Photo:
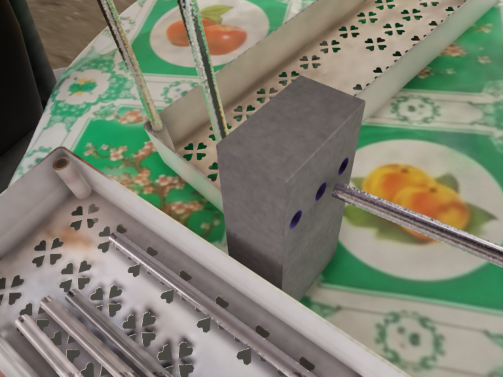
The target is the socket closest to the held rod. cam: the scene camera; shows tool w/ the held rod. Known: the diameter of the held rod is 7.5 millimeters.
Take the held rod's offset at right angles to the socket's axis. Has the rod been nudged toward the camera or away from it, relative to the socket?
Away from it
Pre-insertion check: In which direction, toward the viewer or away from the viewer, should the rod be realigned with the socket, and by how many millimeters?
Toward the viewer, 3 mm
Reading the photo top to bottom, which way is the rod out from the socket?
Toward the top
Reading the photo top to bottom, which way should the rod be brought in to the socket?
Toward the bottom
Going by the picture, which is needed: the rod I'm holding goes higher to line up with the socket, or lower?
lower
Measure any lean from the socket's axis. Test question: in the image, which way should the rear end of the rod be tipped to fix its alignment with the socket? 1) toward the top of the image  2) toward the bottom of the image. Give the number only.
2
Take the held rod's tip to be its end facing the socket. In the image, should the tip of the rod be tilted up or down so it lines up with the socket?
up
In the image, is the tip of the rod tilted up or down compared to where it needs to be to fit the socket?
down
